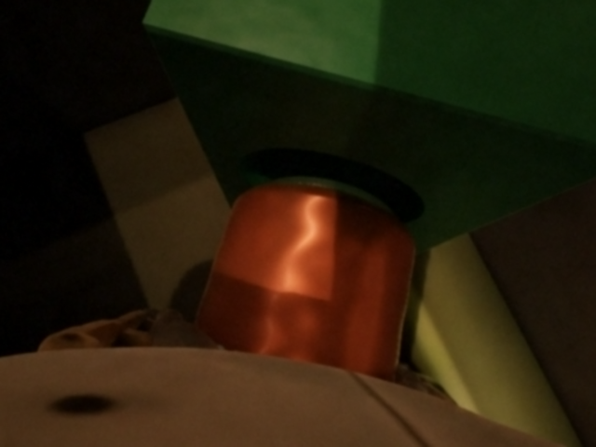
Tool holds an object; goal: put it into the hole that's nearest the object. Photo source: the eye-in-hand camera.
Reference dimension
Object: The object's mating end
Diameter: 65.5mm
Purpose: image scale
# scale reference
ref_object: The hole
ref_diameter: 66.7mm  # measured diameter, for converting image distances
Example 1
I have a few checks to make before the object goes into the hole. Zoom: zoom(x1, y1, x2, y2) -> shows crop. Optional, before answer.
zoom(140, 110, 440, 410)
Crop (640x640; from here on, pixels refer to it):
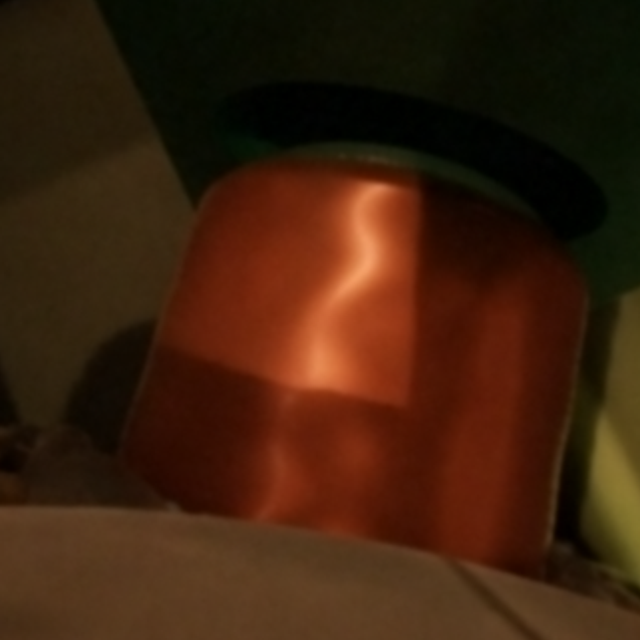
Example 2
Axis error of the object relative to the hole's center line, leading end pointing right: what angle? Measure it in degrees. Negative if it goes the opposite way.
-1
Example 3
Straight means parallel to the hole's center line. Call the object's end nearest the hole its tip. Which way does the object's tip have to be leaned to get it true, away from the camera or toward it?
Toward
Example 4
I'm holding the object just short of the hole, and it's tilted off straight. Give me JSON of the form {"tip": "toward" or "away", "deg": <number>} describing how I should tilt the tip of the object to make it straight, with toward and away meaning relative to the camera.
{"tip": "toward", "deg": 5}
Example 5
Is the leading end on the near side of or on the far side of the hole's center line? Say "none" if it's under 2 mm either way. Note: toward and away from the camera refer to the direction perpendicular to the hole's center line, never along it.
far side
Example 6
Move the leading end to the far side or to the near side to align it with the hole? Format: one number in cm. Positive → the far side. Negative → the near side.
-0.30
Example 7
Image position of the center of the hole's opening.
(403, 178)
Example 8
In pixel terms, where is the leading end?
(400, 208)
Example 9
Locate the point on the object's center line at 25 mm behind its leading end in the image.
(366, 348)
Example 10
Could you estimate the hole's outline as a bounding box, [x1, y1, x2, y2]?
[213, 81, 608, 246]
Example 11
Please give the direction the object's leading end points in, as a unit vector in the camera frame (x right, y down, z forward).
[0.25, -0.92, 0.31]
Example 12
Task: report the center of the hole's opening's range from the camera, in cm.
14.1 cm
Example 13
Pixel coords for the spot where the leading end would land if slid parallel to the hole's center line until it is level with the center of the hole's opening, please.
(406, 184)
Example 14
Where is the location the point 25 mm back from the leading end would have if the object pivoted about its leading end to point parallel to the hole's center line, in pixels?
(363, 350)
